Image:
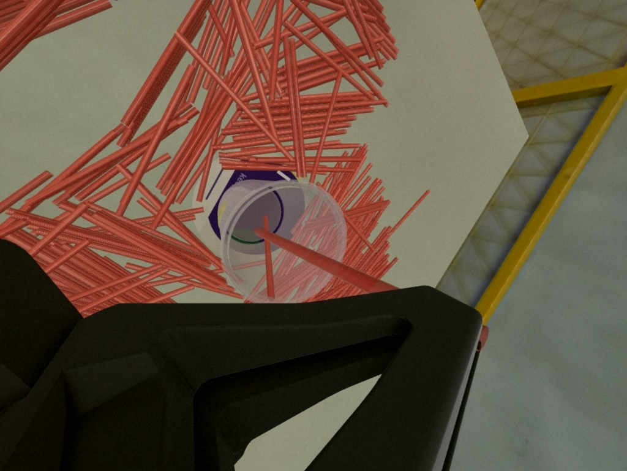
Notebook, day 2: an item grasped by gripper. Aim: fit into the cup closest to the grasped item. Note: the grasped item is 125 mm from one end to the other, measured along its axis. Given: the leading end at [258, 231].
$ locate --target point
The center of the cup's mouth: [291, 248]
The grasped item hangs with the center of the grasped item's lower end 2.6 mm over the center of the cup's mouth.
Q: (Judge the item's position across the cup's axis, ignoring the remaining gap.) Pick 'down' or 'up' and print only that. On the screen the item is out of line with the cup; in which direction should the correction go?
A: down

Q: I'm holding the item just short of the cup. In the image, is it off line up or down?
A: up

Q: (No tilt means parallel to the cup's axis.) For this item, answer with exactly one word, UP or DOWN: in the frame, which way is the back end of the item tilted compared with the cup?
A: UP

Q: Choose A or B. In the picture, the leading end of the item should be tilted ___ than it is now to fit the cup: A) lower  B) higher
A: B

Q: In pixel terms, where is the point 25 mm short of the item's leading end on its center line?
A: [275, 239]

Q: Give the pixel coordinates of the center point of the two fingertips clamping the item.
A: [453, 313]

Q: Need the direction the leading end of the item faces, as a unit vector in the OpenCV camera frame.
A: [-0.57, -0.20, 0.80]

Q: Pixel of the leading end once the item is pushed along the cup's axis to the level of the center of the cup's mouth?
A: [257, 229]
